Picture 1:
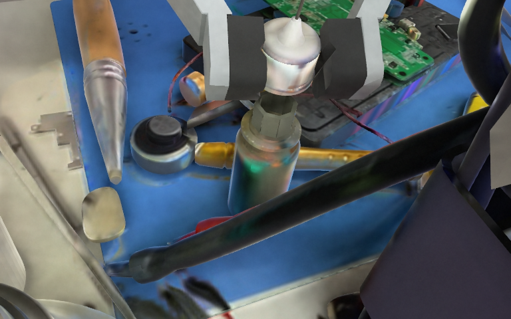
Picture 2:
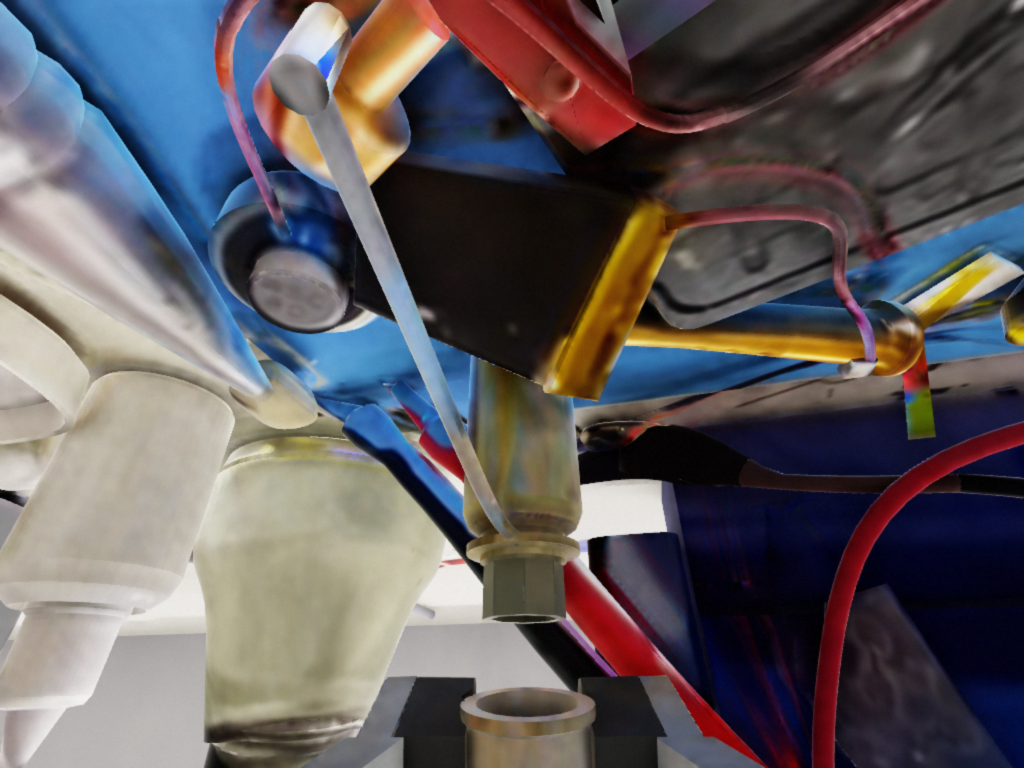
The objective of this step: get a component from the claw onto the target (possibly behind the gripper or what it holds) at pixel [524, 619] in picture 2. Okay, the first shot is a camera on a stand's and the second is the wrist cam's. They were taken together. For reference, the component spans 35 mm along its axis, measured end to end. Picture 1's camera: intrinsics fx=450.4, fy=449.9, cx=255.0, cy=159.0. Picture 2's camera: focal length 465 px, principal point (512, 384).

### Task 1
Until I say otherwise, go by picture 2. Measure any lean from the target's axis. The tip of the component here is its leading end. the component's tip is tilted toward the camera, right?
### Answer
yes
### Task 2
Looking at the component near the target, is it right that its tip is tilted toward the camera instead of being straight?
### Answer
Yes
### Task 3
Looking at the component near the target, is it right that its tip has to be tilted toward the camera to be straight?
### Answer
No
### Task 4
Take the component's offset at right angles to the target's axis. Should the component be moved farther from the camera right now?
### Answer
Yes
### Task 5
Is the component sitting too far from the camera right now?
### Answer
No
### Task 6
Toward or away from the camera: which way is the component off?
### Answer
Toward the camera
